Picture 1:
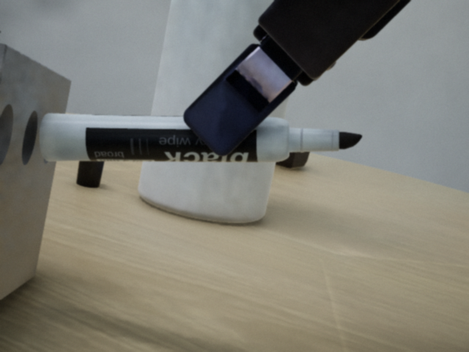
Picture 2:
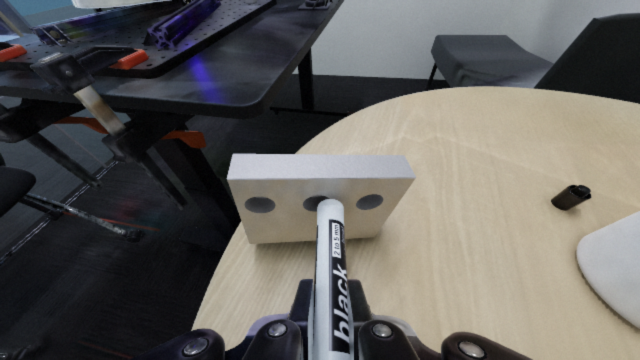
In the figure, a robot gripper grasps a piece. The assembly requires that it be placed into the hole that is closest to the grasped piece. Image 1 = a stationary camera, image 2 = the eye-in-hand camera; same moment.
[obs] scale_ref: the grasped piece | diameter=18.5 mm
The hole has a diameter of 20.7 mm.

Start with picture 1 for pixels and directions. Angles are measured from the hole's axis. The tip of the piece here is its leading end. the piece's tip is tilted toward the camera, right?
no

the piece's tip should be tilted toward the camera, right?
yes

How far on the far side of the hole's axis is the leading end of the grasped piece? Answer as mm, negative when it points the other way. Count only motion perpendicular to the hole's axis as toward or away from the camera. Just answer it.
8.9

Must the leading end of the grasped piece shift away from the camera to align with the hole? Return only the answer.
no

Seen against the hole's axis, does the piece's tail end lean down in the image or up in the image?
up

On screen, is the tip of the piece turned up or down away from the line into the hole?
down

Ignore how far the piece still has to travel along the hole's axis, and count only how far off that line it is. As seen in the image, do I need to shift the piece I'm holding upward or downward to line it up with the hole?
downward
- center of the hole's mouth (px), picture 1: [29, 138]
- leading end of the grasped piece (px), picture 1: [47, 137]
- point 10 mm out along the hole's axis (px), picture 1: [56, 143]
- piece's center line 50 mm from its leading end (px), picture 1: [175, 138]
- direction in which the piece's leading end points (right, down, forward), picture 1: [-0.99, -0.02, 0.13]
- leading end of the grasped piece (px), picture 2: [330, 207]
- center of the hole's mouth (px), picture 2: [317, 203]
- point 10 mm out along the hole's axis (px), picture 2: [318, 215]
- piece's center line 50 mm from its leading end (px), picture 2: [330, 278]
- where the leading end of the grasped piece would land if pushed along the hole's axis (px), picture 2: [329, 202]
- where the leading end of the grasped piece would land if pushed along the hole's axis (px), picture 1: [35, 135]

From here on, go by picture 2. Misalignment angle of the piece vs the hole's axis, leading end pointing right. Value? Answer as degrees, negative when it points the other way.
7

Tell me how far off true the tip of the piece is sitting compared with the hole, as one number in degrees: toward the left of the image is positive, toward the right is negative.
-7°
